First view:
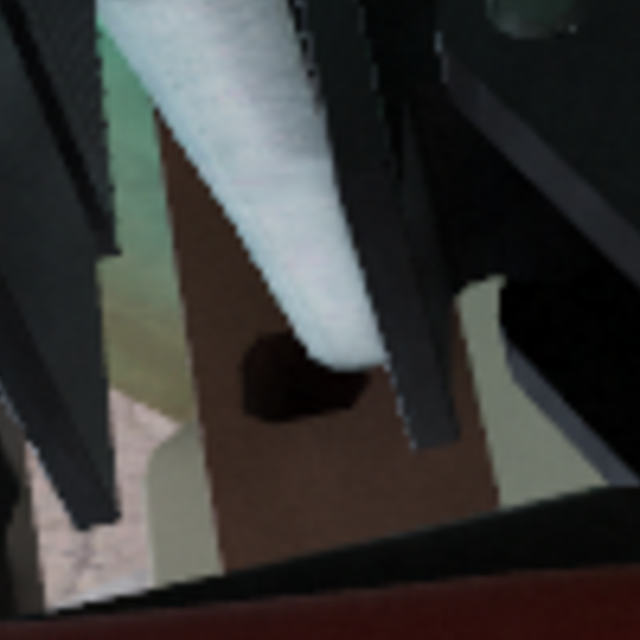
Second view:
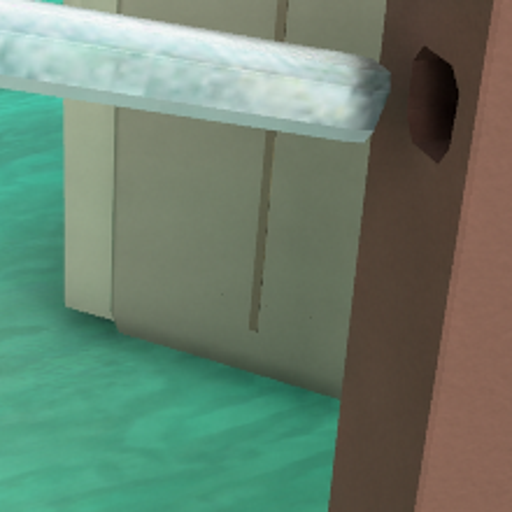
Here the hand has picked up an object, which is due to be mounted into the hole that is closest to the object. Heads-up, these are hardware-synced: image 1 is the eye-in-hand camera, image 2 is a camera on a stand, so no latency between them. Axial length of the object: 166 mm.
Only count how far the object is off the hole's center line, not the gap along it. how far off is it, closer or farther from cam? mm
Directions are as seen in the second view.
farther, 6.5 mm

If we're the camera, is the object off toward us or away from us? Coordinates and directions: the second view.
away from us

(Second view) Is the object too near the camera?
No

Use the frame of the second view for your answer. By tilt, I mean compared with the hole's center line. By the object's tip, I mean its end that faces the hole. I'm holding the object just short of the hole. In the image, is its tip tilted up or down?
Down

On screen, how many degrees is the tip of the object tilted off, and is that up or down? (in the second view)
14°, down

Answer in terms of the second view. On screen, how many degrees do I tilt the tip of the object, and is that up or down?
14°, up

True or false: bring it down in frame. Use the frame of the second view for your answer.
True

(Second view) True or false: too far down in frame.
False

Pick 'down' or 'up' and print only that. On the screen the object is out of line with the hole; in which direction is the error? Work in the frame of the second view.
up

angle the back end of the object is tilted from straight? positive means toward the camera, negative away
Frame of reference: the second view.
+5°

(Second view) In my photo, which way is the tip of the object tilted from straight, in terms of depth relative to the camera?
Away from the camera

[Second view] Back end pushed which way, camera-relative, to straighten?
Away from the camera.
